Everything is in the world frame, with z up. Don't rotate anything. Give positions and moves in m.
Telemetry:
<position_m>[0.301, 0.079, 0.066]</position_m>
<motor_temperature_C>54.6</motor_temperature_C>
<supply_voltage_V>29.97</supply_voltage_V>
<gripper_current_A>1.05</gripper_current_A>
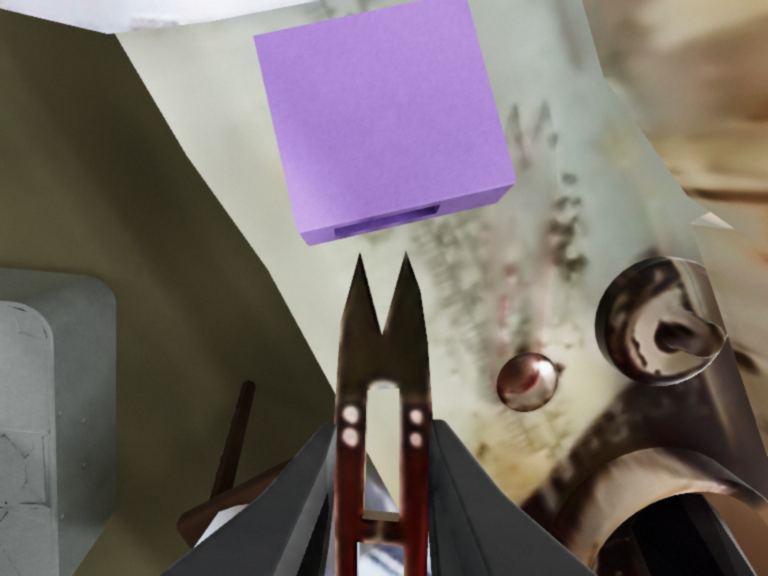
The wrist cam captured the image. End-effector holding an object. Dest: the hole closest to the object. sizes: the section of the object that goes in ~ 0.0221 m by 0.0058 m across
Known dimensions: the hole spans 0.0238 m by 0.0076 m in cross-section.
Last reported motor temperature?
54.6 C
